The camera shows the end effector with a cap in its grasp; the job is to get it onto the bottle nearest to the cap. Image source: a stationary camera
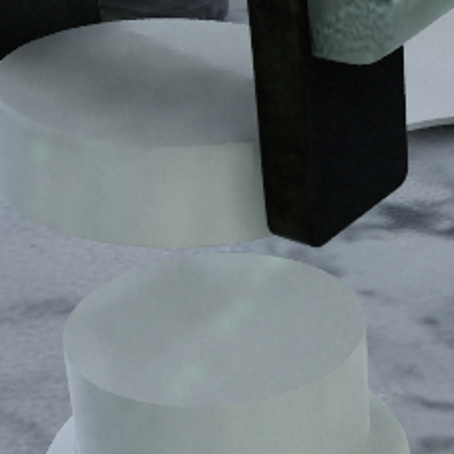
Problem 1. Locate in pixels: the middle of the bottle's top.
(216, 323)
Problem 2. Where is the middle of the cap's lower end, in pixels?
(178, 171)
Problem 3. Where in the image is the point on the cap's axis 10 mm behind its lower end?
(176, 101)
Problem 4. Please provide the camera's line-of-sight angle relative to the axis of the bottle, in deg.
59
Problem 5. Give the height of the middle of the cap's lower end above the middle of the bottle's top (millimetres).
20.3
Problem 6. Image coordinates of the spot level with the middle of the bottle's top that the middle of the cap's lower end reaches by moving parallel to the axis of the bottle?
(190, 300)
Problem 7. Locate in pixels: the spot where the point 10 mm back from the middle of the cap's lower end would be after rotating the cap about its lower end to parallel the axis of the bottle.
(171, 103)
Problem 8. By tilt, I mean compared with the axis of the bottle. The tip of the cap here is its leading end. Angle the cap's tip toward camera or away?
away
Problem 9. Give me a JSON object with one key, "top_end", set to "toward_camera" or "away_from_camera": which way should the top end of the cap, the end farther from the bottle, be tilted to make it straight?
{"top_end": "toward_camera"}
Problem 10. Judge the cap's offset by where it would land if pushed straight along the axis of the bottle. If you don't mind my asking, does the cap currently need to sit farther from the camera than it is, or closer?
closer
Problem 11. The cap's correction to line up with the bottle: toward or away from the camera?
Toward
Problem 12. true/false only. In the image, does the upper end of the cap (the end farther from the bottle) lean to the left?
false
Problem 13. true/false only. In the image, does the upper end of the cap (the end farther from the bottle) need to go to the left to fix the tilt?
true
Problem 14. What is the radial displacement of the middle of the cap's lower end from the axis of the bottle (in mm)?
7.6
